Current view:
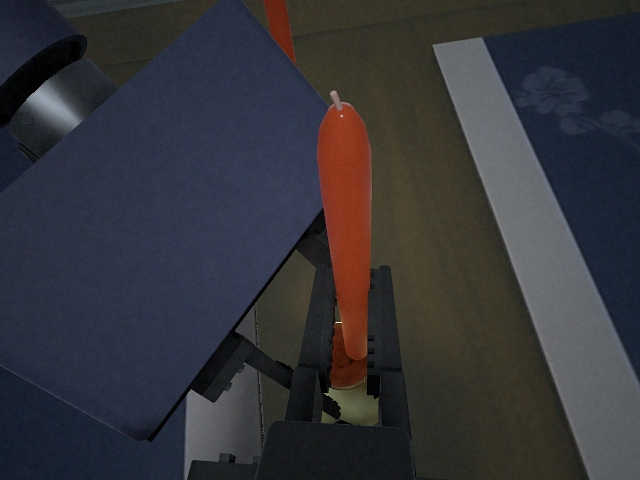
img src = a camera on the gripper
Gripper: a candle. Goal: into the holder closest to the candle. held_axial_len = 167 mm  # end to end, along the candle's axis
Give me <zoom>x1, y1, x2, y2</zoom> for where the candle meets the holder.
<zoom>280, 280, 440, 440</zoom>
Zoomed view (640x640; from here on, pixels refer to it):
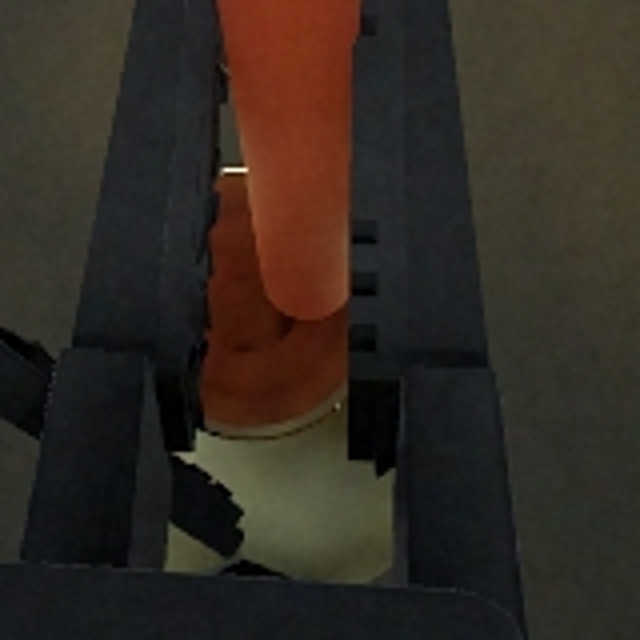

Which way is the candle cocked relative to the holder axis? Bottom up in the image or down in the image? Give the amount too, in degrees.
down, 1°

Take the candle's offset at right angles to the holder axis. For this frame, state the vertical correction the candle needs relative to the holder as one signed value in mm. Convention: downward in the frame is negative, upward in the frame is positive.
-1.9 mm

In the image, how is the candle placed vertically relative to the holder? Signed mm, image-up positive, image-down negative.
+1.9 mm

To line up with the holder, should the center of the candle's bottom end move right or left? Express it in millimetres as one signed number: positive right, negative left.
-7.7

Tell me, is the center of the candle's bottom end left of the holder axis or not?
no
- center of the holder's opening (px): [248, 296]
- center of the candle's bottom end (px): [307, 275]
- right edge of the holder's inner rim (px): [369, 293]
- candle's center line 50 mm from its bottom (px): [299, 158]
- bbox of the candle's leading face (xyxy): [262, 230, 353, 322]
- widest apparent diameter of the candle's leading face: 92 px
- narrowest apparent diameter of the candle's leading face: 90 px
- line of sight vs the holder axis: 12°
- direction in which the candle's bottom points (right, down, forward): [0.09, 0.47, 0.88]
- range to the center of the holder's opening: 22.0 cm
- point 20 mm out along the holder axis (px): [241, 259]

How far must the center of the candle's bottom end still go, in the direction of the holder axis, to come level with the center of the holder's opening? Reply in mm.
Can't tell exactly when looking along the axis: about 0 to 22 mm. A side view would settle it.
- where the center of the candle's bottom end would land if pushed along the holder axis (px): [307, 279]
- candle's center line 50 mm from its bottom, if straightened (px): [302, 163]
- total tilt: 1°
